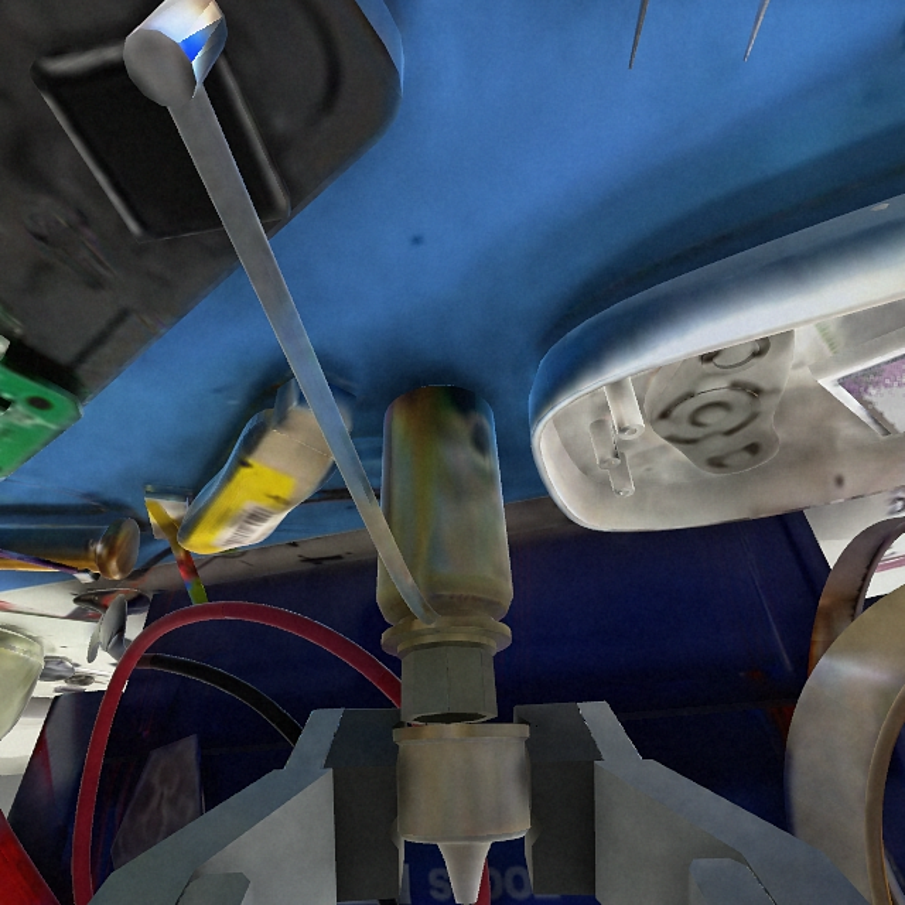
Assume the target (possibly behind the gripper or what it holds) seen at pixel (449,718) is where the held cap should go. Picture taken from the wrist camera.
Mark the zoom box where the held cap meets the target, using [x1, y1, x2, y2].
[340, 635, 610, 905]
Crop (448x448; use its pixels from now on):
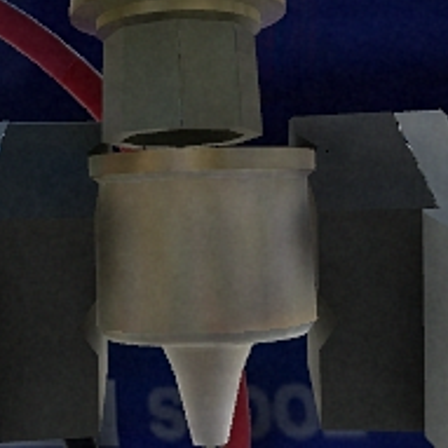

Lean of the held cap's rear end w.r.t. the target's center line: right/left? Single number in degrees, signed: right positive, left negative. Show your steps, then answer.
Leading end at (201, 154)
10 mm back along its center line: (205, 294)
If it were straight, that would be at (207, 294)
The difference has a component of 2.0 px left
At about 12.35 px/mm, that's 2.0 / 12.35 = 0.2 mm
Its rear end leans asin(0.2 / 10) = 1° that way, so its leading end points right
=> -1

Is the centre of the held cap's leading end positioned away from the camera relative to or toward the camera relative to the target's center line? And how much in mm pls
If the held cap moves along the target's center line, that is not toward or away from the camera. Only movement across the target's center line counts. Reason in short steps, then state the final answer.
Leading end at (201, 154), target at (182, 138)
Gap along the axis ≈ 1.1 mm
Pushed straight on, it lands at (200, 140)
Its miss has a component of 3.1 px away from the camera
Scale that way ≈ 1.62 px/mm
Offset = 3.1 / 1.62 = 1.9 mm
=> away, 1.9 mm

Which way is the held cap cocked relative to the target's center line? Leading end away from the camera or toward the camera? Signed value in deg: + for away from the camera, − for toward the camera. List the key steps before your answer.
If it were straight, the held cap would be seen about 84° from end-on
It's seen about 87° from end-on
Its rear end leans 87 - 84 = 3° away from the camera, so its leading end points toward the camera
=> -3
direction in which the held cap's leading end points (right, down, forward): [-0.03, -0.86, 0.52]
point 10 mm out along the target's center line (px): (187, 278)
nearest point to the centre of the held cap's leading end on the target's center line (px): (183, 153)
